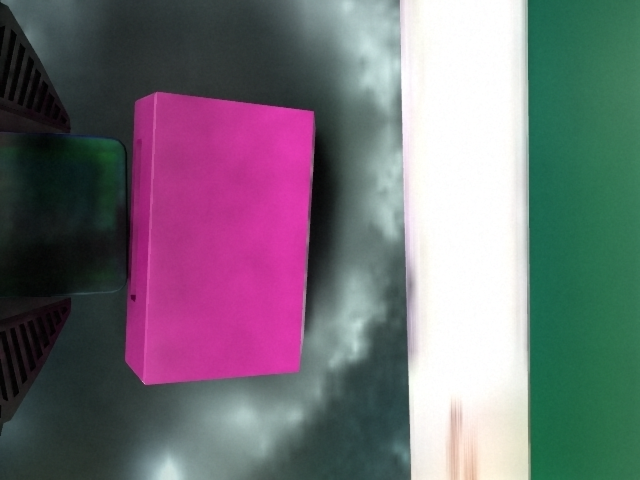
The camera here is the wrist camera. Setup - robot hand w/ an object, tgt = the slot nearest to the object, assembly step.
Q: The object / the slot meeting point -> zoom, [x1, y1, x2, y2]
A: [0, 60, 270, 330]
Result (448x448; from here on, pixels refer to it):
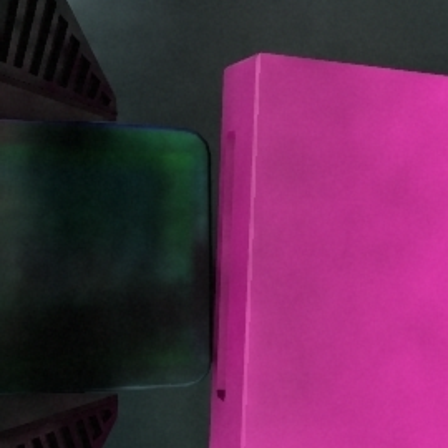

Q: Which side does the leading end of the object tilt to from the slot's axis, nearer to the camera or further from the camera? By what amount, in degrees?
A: 1.1° further

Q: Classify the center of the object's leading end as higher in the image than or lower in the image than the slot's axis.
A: Higher

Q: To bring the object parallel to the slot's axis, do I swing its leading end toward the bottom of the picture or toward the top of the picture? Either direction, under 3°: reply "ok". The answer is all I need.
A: ok

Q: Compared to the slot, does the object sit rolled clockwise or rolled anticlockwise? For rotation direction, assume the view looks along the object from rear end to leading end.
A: Anticlockwise

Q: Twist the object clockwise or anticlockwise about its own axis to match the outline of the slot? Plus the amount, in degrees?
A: 3.3° clockwise

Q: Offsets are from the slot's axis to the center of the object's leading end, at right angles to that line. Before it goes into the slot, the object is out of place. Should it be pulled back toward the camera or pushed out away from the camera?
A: Pulled back

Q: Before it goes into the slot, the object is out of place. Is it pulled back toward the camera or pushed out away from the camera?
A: Pushed out
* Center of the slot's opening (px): (225, 266)
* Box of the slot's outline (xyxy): [216, 130, 235, 402]
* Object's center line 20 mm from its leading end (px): (100, 257)
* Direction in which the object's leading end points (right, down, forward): [0.87, -0.01, 0.49]
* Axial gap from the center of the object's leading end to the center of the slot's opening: 1.3 mm
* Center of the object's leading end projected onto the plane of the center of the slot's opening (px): (215, 258)
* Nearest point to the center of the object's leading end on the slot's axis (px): (218, 266)
